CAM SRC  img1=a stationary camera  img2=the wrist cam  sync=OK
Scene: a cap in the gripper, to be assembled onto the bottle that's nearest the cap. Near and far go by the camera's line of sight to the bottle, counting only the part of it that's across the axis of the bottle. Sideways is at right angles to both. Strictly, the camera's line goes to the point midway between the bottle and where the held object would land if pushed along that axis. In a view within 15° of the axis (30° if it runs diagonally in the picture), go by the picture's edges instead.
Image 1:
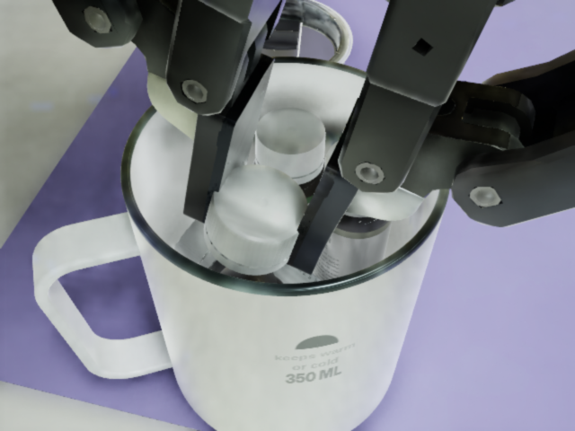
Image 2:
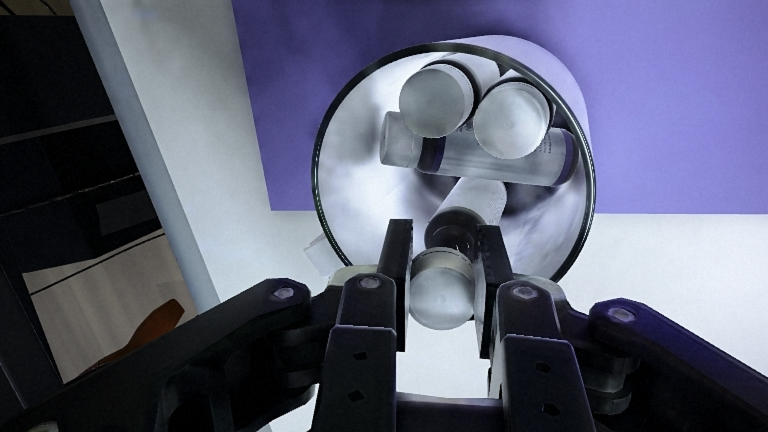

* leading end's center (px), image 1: (250, 235)
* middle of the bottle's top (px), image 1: (246, 285)
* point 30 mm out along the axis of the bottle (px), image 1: (240, 209)
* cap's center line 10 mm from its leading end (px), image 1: (258, 210)
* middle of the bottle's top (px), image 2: (449, 251)
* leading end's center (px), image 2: (440, 278)
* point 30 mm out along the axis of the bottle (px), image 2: (428, 291)
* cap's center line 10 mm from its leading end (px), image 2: (440, 294)
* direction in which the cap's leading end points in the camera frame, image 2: [0.10, -0.35, 0.93]
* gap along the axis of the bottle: 21.3 mm
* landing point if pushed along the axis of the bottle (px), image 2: (454, 251)
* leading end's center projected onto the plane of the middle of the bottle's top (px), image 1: (253, 286)
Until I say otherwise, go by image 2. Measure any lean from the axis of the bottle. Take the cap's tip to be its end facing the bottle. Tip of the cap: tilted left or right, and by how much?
Left by 12°
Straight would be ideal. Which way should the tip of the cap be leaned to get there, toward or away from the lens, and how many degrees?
Toward the lens, 6°
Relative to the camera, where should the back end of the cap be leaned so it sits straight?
Away from the camera
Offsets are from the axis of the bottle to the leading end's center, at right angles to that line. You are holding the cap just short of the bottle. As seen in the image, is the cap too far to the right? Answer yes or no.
Yes
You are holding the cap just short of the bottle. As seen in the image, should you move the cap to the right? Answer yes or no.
No
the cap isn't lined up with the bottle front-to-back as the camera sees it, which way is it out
forward, toward the camera
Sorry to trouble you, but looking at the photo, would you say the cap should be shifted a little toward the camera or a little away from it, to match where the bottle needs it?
away
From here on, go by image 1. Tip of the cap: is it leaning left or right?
Left.
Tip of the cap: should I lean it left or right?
Right.
